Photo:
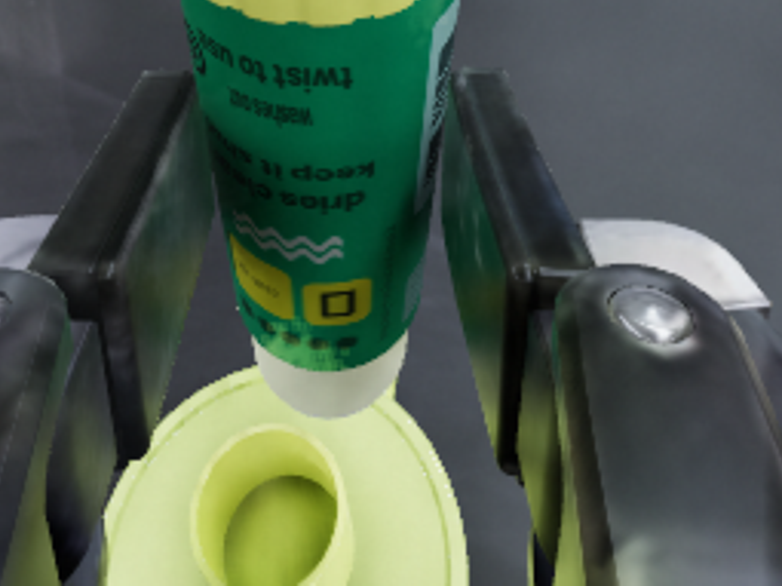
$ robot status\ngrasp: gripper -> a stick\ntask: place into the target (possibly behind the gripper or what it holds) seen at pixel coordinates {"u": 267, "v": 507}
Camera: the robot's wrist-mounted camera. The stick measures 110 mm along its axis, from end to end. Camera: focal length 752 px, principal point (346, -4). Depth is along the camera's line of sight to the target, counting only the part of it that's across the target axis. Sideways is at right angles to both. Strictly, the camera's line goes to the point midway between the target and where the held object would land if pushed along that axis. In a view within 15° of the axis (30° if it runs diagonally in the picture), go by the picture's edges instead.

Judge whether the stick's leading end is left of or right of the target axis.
Right
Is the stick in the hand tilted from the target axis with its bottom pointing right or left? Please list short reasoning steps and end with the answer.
Bottom at (330, 347)
50 mm back along its center line: (326, 183)
If it were straight, that would be at (297, 187)
The difference has a component of 27.8 px right
At about 7.21 px/mm, that's 27.8 / 7.21 = 3.9 mm
Its top leans asin(3.9 / 50) = 4° that way, so its bottom points left
Answer: Left
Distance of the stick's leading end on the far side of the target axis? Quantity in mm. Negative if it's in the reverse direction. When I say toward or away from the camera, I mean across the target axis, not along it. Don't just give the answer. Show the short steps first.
Bottom at (330, 347), target at (267, 507)
Gap along the axis ≈ 32.2 mm
Pushed straight in, it lands at (344, 416)
Its miss has a component of 50.9 px farther from the camera
Scale that way ≈ 5.35 px/mm
Offset = 50.9 / 5.35 = 9.5 mm
Answer: 9.5
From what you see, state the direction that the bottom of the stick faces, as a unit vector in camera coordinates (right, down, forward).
[0.00, 0.76, 0.65]
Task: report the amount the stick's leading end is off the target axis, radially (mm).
22.1
